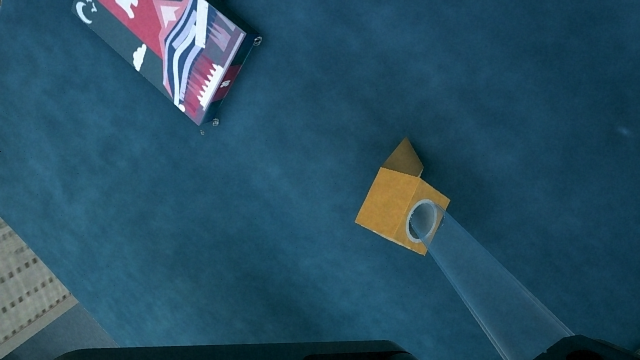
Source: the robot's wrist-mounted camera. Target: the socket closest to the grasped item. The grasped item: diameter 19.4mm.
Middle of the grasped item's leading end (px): x=427, y=218
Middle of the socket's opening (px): x=421, y=221
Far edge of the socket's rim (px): x=432, y=225
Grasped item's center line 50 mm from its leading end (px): x=457, y=253
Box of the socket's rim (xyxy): [408, 203, 434, 238]
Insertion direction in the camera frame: [-0.58, -0.21, 0.79]
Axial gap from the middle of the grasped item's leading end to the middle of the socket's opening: 5.8 mm
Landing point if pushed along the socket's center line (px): x=419, y=215
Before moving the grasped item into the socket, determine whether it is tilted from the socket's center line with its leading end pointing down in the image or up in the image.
Up
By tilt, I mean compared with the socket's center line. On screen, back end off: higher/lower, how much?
Lower, 11°
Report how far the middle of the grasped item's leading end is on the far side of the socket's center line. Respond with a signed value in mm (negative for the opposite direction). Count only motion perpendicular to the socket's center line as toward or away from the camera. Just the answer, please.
-3.5
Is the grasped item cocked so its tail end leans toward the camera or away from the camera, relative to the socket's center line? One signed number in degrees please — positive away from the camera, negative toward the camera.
-33
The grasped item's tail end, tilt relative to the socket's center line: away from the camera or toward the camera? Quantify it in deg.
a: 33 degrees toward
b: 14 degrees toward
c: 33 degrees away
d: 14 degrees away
a
